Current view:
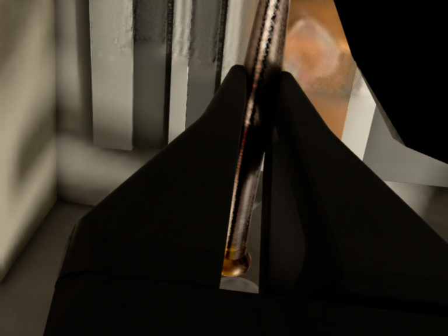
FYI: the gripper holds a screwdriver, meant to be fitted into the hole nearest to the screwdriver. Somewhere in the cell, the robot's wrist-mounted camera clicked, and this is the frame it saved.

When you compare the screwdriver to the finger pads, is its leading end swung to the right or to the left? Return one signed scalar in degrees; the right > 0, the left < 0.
0

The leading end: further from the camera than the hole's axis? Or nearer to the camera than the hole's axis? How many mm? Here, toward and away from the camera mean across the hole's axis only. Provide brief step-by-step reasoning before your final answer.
Leading end at (227, 264), hole at (236, 295)
Gap along the axis ≈ 15.2 mm
Pushed straight in, it lands at (221, 302)
Its miss has a component of 10.3 px nearer to the camera
Scale that way ≈ 2.14 px/mm
Offset = 10.3 / 2.14 = 4.8 mm
Answer: Nearer, 4.8 mm
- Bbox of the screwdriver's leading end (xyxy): [205, 251, 249, 279]
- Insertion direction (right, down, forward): [-0.13, 0.87, 0.47]
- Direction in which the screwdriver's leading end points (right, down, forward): [-0.14, 0.87, 0.47]
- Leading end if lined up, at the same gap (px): (243, 258)
